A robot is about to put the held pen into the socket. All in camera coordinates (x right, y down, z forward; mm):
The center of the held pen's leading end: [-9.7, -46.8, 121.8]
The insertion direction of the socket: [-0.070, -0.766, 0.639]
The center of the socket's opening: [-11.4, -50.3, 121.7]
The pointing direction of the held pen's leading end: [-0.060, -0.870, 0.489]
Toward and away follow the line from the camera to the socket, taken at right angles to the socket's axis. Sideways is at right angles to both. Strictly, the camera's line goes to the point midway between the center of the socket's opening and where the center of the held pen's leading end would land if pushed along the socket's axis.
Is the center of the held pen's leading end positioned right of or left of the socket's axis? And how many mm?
1.5 mm right
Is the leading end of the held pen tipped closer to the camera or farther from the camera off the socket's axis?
Closer
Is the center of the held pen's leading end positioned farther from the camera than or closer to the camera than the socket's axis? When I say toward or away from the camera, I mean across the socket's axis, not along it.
Farther
